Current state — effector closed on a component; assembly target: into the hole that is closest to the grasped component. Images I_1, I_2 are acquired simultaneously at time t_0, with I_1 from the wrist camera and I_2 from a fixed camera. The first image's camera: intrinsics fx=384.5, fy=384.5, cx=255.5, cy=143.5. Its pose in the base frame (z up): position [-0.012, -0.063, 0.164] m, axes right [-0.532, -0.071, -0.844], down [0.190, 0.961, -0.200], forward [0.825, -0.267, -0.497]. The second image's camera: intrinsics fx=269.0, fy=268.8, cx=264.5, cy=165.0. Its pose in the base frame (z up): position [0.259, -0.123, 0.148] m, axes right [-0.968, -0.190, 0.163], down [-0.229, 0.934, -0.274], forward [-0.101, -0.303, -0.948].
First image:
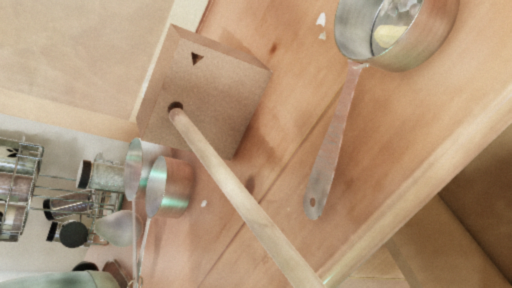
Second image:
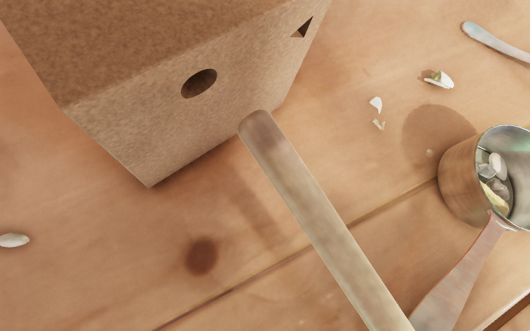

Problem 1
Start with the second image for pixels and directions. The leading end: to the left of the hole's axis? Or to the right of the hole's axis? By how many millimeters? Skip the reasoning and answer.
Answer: right, 6.1 mm
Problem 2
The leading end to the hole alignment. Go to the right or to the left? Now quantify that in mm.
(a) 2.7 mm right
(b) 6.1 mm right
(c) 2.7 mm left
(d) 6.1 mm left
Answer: d
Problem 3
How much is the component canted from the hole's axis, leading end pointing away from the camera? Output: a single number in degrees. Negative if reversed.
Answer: -10
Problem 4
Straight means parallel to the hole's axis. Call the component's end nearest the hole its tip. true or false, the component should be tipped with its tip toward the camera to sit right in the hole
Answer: false
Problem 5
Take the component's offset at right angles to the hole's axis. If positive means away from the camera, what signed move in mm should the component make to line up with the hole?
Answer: +4.4 mm
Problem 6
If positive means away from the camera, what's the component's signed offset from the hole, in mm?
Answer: -4.4 mm
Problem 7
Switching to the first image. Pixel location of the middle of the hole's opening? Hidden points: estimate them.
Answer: [175, 109]
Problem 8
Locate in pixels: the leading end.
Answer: [174, 113]
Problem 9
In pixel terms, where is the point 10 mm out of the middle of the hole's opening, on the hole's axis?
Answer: [178, 114]
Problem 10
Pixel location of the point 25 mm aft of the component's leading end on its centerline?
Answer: [187, 129]
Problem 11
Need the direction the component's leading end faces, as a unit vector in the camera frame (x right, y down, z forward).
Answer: [-0.50, -0.52, 0.69]
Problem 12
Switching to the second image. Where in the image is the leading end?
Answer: [248, 115]
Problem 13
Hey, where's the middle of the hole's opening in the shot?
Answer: [199, 84]
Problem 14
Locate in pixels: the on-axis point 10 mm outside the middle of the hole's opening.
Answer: [217, 107]
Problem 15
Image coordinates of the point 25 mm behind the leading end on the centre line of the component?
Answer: [294, 184]
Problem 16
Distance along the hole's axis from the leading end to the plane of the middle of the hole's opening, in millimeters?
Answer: 19.7 mm
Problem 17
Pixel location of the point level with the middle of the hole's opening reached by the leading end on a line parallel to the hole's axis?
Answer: [210, 66]
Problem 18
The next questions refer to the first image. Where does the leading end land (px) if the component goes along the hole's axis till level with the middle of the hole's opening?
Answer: [170, 102]
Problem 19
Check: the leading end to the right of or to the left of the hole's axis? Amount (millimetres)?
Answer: left, 1.9 mm
